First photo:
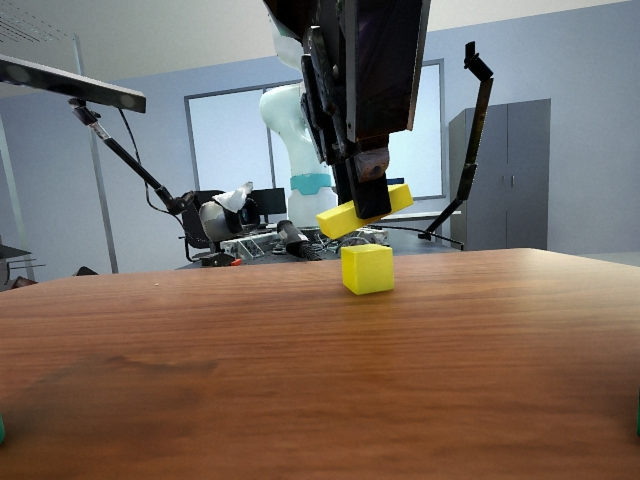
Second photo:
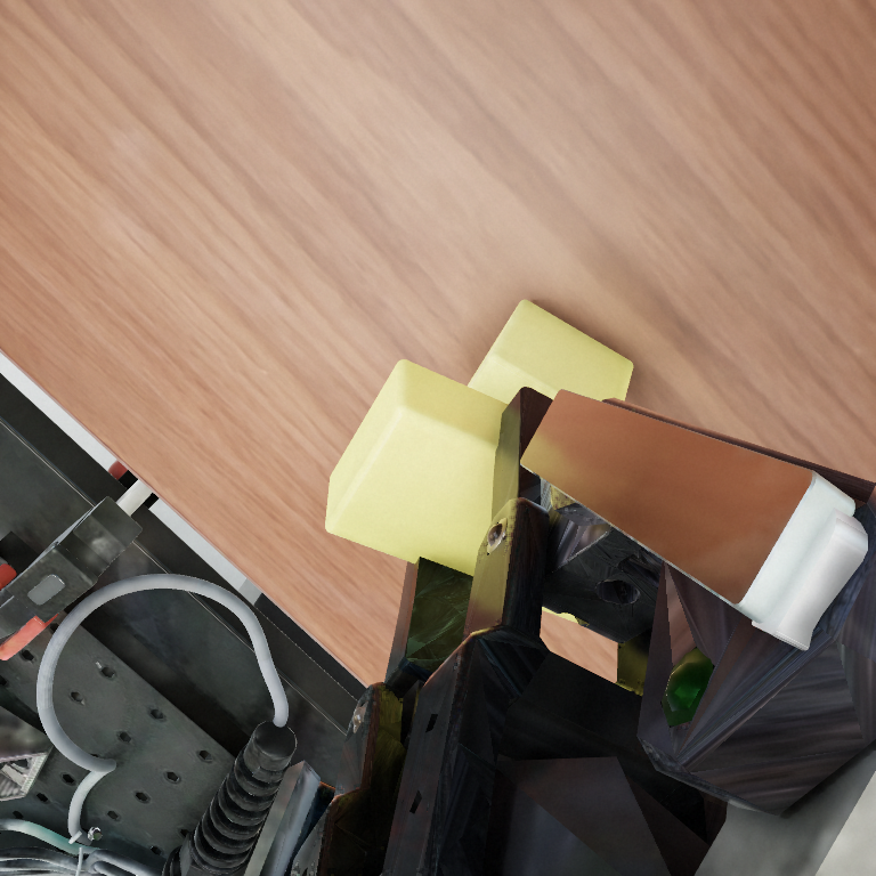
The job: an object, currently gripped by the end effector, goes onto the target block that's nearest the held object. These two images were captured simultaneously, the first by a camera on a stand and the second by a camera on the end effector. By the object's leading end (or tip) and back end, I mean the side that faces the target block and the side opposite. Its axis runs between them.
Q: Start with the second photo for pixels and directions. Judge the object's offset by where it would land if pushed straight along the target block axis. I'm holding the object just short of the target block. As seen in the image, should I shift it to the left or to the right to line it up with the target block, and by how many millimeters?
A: To the left, 1.3 mm
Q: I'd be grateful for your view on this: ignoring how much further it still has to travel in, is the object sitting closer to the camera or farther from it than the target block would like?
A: closer
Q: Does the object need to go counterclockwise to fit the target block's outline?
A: Yes
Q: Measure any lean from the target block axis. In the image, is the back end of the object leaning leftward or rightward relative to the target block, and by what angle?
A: Rightward, 19°
